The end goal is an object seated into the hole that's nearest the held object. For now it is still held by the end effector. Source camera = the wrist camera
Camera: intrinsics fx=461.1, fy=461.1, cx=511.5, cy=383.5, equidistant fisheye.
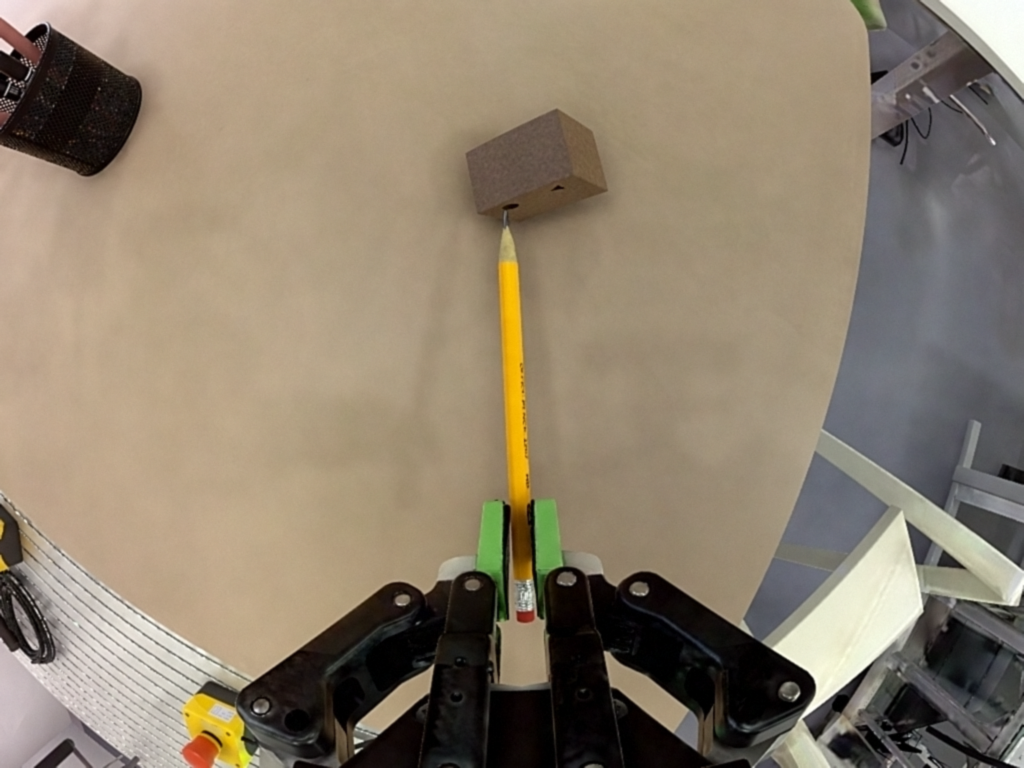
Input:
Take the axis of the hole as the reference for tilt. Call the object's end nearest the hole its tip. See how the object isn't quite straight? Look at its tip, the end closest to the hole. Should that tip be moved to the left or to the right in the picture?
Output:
Left

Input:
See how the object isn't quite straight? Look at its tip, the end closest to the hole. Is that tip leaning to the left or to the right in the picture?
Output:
Right

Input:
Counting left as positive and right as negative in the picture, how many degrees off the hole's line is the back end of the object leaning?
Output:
7.2°

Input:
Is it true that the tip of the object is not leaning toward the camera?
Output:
Yes

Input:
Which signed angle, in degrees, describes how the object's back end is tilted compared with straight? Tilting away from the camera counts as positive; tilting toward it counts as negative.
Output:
-14.6°

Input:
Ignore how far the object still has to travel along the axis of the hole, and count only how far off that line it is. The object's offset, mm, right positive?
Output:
-2.4 mm

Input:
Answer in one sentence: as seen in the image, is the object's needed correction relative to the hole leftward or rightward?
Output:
Its needed correction is rightward.

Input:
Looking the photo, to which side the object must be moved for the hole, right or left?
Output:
Right
